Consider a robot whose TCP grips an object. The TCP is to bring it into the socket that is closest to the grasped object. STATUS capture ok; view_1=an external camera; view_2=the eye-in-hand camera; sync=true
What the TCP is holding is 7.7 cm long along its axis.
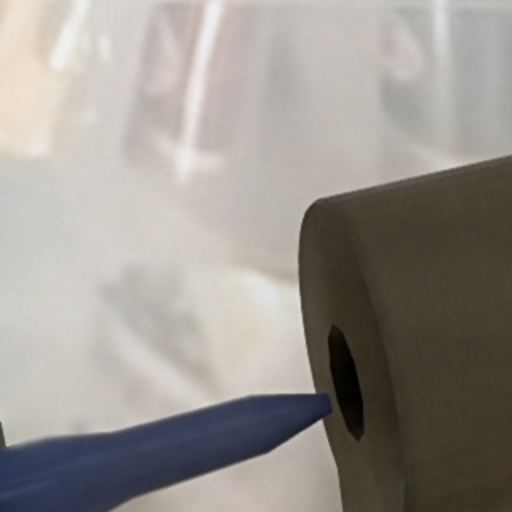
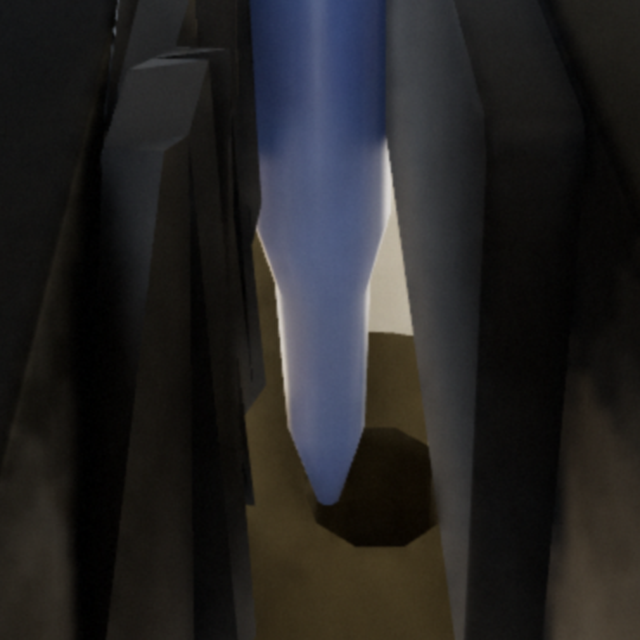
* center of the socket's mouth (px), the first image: (345, 383)
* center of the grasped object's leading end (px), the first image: (329, 402)
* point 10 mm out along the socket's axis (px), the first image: (253, 406)
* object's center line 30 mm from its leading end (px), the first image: (36, 492)
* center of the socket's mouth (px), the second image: (376, 484)
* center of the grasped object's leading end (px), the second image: (328, 495)
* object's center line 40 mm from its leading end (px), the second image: (317, 56)
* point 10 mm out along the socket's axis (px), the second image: (378, 399)
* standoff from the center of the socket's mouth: 3.2 mm
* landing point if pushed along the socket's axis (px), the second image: (328, 521)
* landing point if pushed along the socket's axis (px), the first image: (360, 395)

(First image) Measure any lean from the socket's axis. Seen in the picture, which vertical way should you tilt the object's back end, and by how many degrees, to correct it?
Up, 3.0°

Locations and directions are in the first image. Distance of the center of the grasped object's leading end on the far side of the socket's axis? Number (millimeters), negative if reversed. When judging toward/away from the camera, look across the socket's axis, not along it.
-5.3

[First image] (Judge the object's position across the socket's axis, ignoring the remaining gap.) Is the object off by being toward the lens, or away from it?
Toward the lens, 5.3 mm.

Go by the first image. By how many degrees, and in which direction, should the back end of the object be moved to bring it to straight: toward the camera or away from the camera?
2.9°, toward the camera

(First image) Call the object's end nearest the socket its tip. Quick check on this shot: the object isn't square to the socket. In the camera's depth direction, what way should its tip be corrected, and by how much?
Away from the camera, 2.9°
